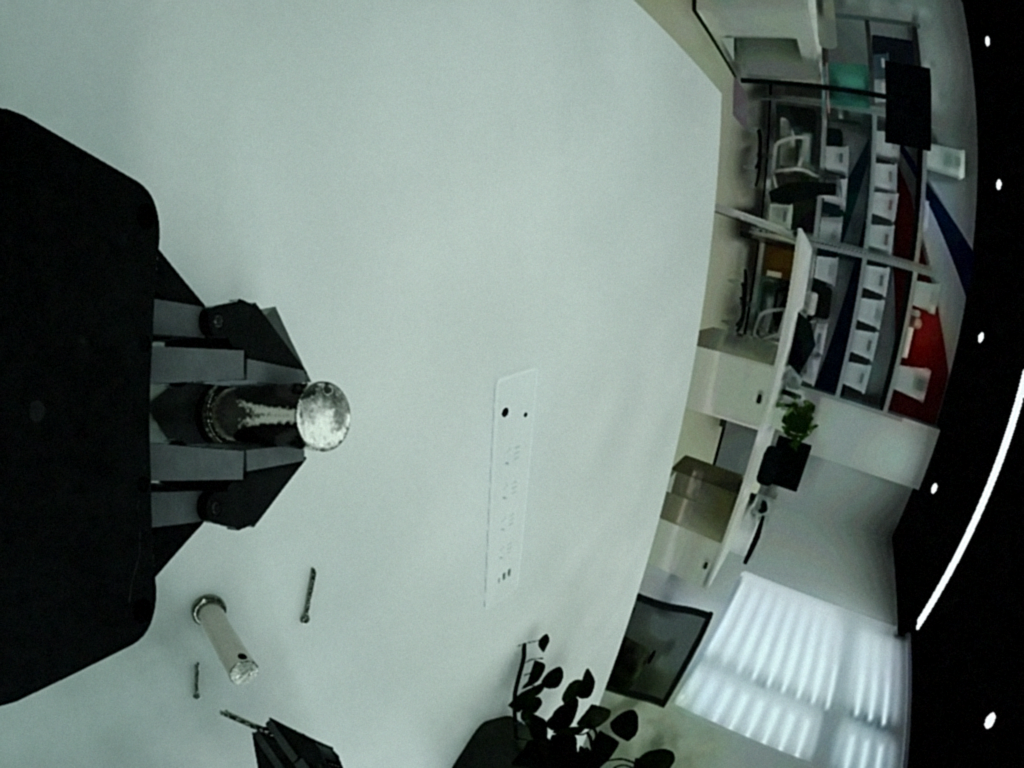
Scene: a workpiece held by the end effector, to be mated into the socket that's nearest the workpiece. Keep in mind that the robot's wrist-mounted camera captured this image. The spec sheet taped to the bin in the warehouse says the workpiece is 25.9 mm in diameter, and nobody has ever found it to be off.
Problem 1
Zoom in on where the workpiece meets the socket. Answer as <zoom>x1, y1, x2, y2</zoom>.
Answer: <zoom>110, 280, 370, 540</zoom>
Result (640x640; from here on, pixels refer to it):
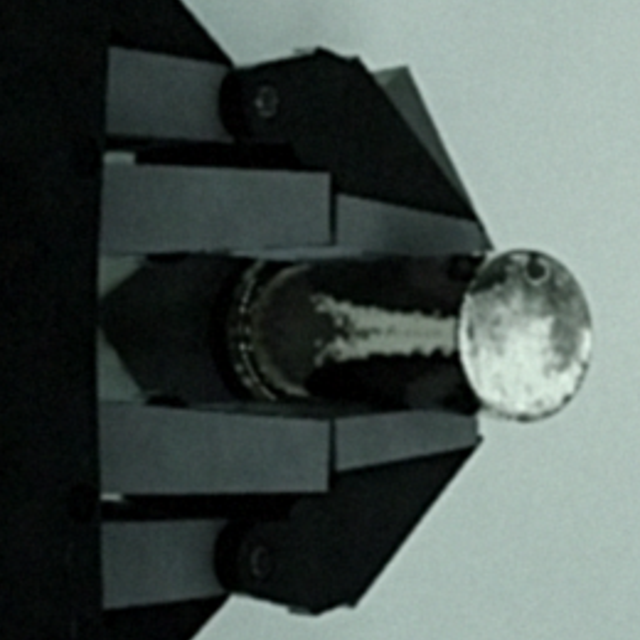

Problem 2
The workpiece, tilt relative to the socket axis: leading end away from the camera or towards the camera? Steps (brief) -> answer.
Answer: Leading end at [294, 329]
50 mm back along its center line: [460, 334]
If it were straight, that would be at [479, 358]
The difference has a component of 21.2 px towards the camera
At about 6.26 px/mm, that's 21.2 / 6.26 = 3.4 mm
Its rear end leans asin(3.4 / 50) = 4° that way, so its leading end points away from the camera
So: away

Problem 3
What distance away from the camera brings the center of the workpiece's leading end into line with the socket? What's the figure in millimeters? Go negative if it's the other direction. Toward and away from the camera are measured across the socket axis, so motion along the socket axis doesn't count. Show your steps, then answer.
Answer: Leading end at [294, 329], socket at [284, 330]
Gap along the axis ≈ 1.6 mm
Pushed straight in, it lands at [289, 328]
Its miss has a component of 5.2 px away from the camera
Scale that way ≈ 5.34 px/mm
Offset = 5.2 / 5.34 = 1.0 mm
So: -1.0

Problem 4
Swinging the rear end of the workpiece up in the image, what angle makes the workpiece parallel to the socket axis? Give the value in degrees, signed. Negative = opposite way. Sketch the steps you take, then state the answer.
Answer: Leading end at [294, 329]
50 mm back along its center line: [460, 334]
If it were straight, that would be at [479, 358]
The difference has a component of 20.4 px up in the image
At about 8.1 px/mm, that's 20.4 / 8.1 = 2.5 mm
Its rear end leans asin(2.5 / 50) = 3° that way, so its leading end points down in the image
So: -3

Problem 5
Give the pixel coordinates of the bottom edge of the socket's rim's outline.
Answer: [274, 416]

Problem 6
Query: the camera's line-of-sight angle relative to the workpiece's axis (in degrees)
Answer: 25

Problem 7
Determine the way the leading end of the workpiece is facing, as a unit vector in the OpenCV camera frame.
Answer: [-0.86, 0.04, 0.51]
